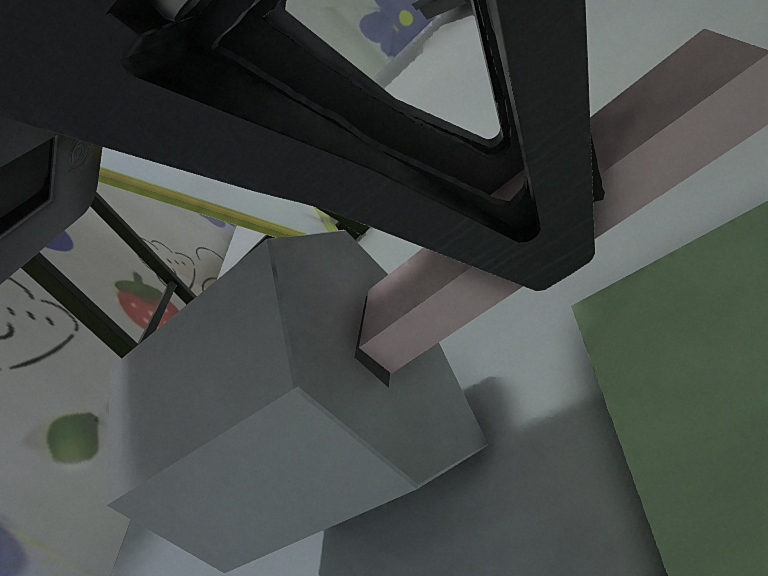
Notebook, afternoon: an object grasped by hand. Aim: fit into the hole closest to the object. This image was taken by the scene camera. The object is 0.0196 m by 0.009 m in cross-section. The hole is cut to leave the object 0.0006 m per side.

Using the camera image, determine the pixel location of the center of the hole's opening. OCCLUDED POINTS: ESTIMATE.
(376, 338)
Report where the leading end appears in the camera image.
(379, 329)
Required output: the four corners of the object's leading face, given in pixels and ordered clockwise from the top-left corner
(368, 290), (396, 314), (391, 374), (358, 348)
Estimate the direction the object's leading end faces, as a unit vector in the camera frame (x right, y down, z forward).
[-0.71, 0.55, 0.44]
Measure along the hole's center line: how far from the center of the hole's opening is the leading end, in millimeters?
2.3 mm
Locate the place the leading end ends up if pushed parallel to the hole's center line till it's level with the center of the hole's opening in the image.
(371, 334)
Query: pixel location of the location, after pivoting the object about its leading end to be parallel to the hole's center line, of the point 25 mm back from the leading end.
(477, 267)
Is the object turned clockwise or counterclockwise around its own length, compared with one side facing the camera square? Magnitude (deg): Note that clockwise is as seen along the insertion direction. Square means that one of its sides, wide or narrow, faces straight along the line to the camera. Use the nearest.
28° counterclockwise
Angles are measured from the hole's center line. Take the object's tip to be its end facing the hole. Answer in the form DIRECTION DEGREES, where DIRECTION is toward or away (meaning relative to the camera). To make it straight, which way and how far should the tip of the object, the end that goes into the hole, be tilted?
toward 2
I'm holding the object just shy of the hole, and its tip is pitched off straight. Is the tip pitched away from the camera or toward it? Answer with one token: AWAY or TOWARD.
AWAY
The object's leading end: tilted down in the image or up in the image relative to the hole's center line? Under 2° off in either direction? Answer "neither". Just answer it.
Down
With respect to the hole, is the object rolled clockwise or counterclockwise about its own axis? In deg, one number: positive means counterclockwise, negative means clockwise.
1
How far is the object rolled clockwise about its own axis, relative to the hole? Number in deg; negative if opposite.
-1
